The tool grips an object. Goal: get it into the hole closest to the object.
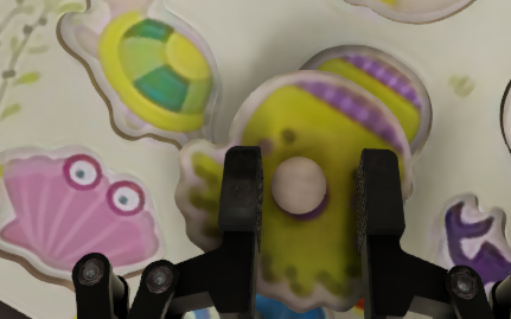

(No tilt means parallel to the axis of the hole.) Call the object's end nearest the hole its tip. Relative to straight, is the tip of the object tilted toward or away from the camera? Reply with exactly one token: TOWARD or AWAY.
AWAY
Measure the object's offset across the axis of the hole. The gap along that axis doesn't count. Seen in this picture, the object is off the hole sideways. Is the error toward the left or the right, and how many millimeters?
Toward the left, 14 mm
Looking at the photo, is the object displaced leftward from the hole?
Yes
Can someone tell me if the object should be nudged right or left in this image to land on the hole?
It should be nudged right.
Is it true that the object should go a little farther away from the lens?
Yes
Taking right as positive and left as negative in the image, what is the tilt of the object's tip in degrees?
-2°
